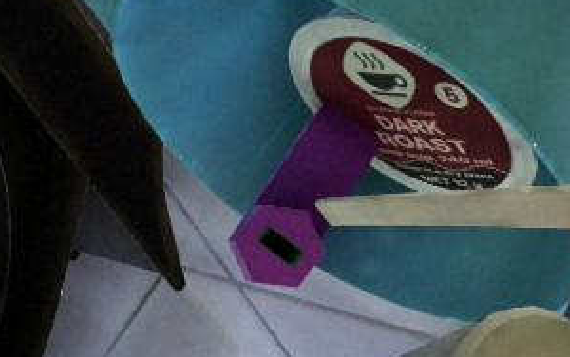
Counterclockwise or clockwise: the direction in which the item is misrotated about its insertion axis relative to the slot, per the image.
clockwise
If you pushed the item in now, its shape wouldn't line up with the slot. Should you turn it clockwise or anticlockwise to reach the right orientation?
Turn it anticlockwise.
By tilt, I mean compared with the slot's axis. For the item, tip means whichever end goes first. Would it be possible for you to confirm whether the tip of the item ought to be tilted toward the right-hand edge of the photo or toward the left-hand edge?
It ought to be tilted toward the right-hand edge.
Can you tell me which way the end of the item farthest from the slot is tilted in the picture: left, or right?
Right
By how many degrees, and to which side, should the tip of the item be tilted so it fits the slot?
5° to the right
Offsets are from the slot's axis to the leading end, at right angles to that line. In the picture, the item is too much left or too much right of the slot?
Too much right
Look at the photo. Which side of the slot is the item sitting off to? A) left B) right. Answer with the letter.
B
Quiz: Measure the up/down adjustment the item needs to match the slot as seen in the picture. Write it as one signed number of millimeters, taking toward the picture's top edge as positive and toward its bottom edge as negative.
-5.8 mm
